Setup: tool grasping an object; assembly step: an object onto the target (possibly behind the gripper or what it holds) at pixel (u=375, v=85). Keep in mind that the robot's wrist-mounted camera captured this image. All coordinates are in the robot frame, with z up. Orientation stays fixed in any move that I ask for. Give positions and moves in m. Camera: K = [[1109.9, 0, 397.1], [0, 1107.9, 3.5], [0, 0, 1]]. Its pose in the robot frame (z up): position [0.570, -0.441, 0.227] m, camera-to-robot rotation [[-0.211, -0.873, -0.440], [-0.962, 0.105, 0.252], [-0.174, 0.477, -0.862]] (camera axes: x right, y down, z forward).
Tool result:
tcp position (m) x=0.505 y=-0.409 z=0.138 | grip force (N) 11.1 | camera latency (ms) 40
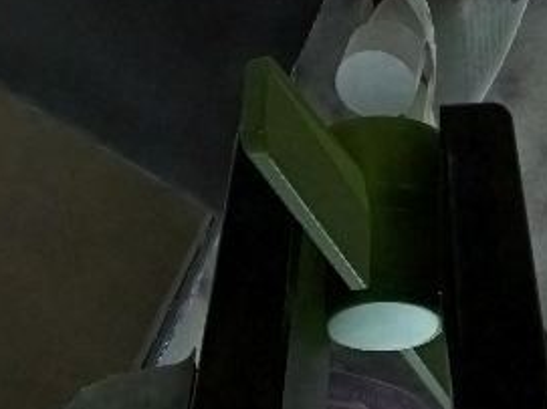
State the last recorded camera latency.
40 ms

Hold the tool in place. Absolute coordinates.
x=0.505 y=-0.409 z=0.138
